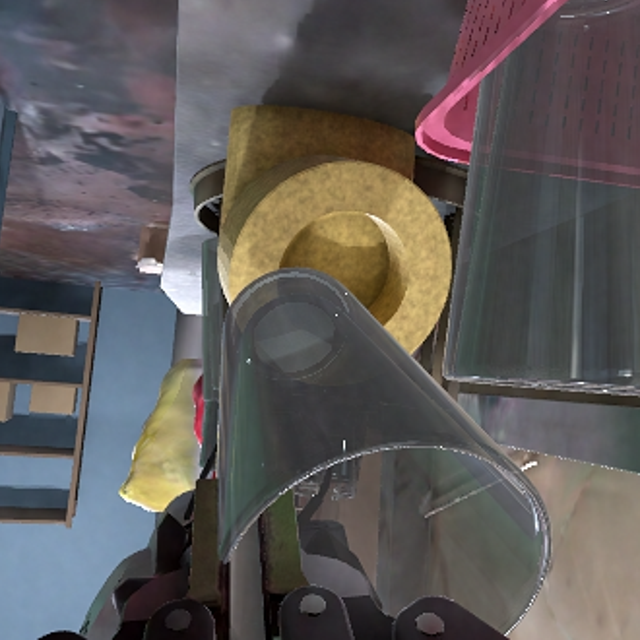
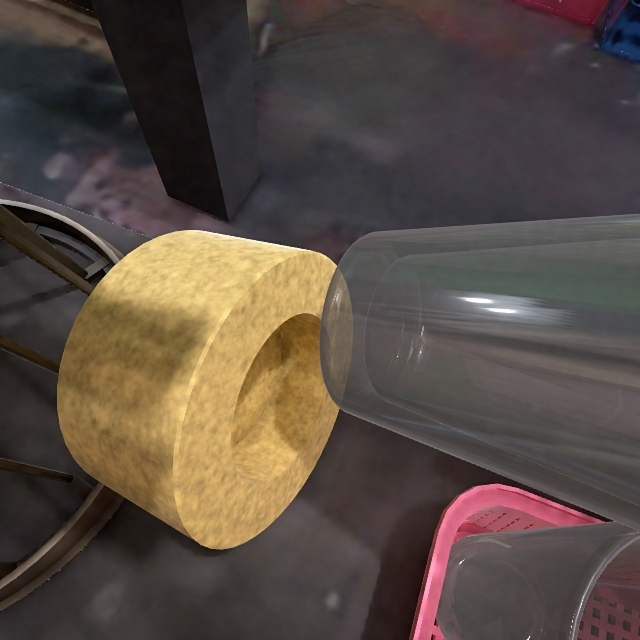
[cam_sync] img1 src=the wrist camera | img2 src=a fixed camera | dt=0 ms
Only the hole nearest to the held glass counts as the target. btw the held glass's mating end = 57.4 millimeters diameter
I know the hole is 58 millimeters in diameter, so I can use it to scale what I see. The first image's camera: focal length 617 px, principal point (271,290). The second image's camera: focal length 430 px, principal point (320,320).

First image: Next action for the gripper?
Tilt the held glass's rear end 3 degrees right and 7 degrees up in the image, pivoting on its leading end. Move the held glass 28 mm right and 14 mm up in the image. Then slide it straight in.
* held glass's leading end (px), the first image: (291,330)
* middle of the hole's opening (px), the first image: (344,279)
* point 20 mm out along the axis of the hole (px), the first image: (359,291)
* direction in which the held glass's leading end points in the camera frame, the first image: [-0.14, -0.39, 0.91]
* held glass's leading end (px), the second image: (366,323)
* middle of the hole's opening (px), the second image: (289,398)
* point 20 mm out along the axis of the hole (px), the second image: (342,417)
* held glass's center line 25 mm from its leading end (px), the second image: (449,336)
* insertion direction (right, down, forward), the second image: [-0.86, -0.23, 0.45]
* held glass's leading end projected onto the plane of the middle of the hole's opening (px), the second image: (304,307)
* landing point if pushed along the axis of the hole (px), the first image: (280,313)

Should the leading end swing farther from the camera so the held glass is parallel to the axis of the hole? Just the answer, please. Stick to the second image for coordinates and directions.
no
